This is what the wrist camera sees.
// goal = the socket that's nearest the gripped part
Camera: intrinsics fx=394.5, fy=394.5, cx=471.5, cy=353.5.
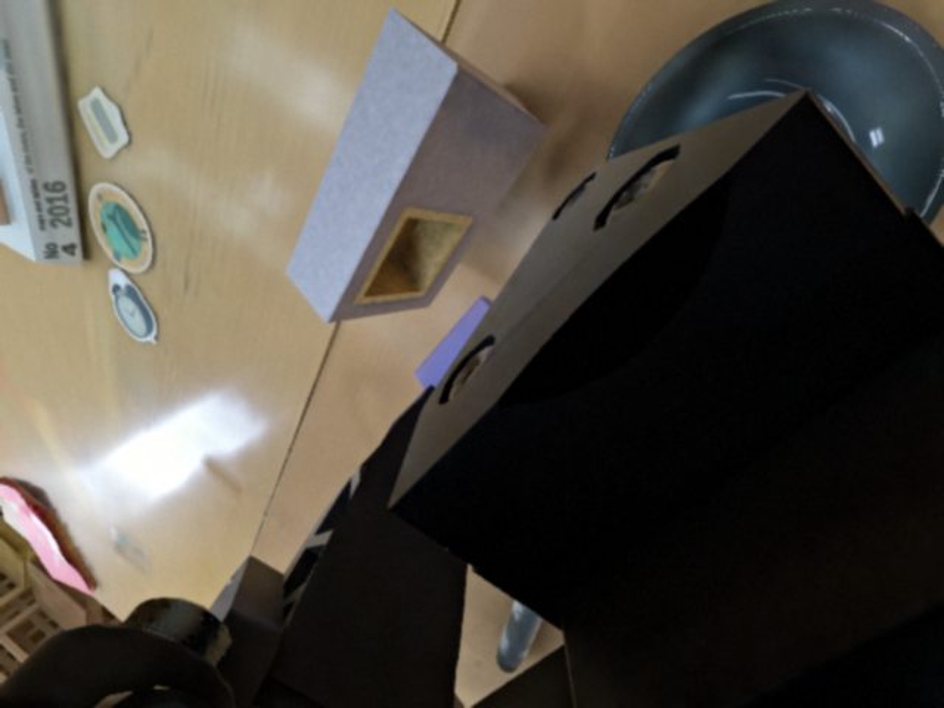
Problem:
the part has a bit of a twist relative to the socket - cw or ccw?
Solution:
cw
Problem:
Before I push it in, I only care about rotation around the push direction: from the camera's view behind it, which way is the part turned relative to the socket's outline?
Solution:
Clockwise
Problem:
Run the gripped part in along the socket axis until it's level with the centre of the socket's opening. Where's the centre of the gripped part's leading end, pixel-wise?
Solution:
(397, 258)
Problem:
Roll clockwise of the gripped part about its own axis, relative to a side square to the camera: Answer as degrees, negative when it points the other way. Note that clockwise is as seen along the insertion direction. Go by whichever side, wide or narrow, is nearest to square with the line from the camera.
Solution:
-19
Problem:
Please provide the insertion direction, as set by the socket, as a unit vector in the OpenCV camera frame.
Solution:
[-0.64, -0.73, 0.25]
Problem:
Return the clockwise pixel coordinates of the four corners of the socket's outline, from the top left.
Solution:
(407, 217), (465, 224), (421, 291), (363, 297)
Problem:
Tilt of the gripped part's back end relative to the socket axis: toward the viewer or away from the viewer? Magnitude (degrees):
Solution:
Toward, 11°
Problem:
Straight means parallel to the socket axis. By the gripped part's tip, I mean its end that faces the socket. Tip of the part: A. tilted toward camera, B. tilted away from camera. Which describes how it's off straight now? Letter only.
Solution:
B
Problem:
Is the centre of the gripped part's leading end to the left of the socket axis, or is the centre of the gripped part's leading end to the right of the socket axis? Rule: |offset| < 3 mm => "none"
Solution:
Left
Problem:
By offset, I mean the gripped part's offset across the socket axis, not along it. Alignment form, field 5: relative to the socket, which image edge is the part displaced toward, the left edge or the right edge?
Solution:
Left edge
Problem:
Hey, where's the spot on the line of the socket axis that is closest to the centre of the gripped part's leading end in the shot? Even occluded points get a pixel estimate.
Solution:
(486, 337)
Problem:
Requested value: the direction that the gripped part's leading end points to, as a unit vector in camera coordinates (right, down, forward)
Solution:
[-0.57, -0.71, 0.42]
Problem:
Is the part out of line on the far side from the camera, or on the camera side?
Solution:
On the camera side, 8.3 mm.
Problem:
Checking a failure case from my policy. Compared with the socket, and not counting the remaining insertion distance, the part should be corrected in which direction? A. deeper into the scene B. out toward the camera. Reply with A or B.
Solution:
A
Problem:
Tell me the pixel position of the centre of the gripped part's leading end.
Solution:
(471, 341)
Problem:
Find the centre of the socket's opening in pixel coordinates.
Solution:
(415, 259)
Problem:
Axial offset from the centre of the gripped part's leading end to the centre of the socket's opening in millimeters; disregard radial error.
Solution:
36.9 mm
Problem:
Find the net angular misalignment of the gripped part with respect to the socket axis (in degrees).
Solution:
11°
